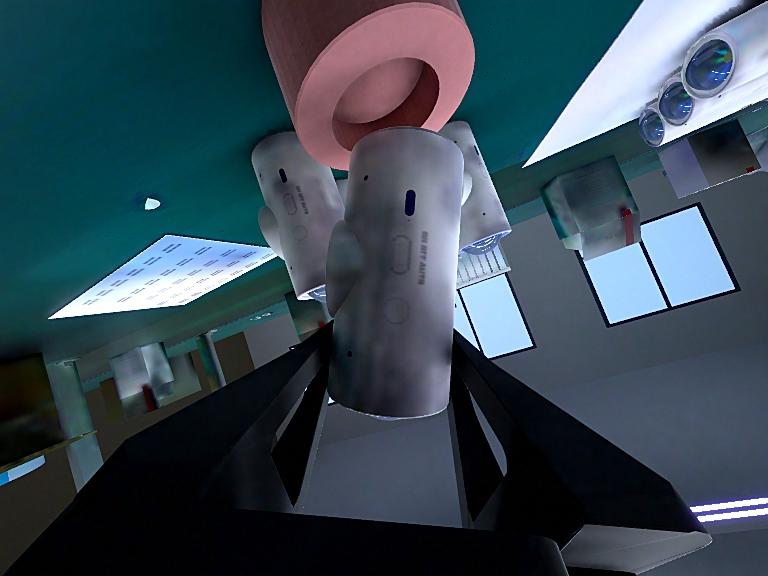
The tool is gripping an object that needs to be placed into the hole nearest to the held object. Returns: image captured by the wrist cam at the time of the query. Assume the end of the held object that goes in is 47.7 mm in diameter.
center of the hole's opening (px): (385, 115)
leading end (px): (406, 164)
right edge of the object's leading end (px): (464, 158)
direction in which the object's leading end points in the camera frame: [0.08, -0.99, 0.07]
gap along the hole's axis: 23.6 mm
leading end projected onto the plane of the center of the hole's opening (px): (387, 115)
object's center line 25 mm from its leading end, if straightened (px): (426, 217)
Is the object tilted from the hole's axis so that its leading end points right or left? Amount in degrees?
24° right
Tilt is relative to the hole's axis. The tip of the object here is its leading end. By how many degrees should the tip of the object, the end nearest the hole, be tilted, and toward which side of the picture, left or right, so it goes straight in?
24° to the left
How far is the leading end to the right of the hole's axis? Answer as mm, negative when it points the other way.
0.6
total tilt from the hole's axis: 25°
